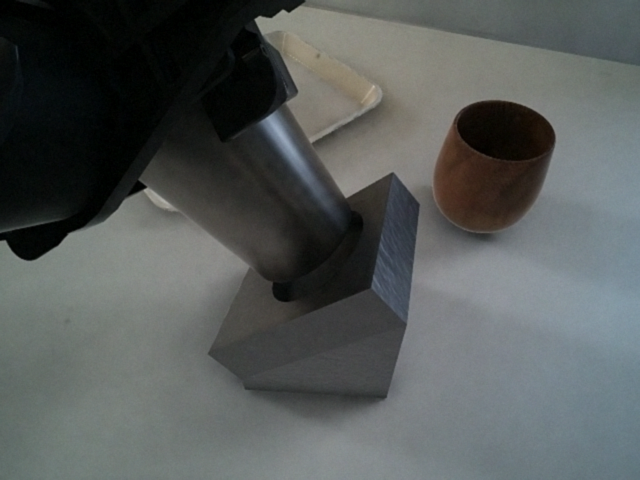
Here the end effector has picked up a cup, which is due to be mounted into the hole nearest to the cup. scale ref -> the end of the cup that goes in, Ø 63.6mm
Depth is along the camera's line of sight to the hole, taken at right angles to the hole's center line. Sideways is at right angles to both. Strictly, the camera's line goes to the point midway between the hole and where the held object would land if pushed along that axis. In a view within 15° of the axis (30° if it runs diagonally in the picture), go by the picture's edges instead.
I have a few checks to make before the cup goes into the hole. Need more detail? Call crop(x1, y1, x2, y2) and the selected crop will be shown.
crop(170, 90, 440, 360)
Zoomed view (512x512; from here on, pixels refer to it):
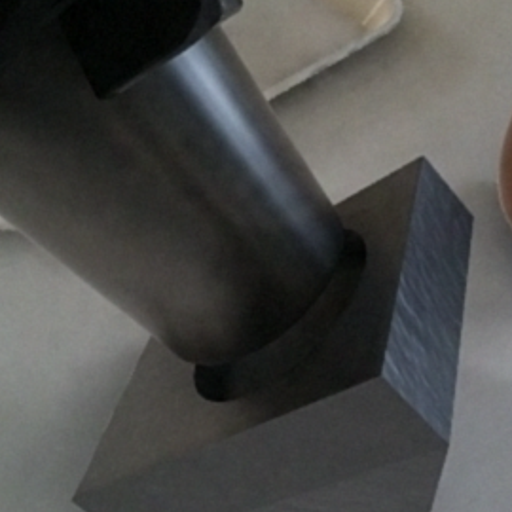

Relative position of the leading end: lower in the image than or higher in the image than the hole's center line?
higher

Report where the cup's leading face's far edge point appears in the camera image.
(219, 245)

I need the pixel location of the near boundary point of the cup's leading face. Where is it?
(298, 325)

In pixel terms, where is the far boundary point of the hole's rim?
(248, 281)

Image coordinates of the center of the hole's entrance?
(276, 311)

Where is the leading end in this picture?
(255, 281)

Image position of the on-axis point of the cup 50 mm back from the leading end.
(146, 159)

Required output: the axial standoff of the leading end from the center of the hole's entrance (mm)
8 mm

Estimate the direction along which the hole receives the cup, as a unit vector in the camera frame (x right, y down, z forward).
[0.64, 0.66, 0.39]

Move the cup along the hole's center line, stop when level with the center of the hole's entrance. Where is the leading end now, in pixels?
(272, 298)

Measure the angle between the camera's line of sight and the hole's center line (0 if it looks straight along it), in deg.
66°

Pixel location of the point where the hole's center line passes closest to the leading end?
(258, 293)

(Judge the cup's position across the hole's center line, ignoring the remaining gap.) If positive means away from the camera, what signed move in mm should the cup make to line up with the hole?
-8 mm

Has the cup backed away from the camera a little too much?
Yes

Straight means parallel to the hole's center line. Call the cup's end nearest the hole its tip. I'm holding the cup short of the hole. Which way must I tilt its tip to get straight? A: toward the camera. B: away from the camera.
A

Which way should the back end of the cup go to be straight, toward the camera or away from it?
Away from the camera, by 10°.

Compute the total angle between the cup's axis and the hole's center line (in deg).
11°
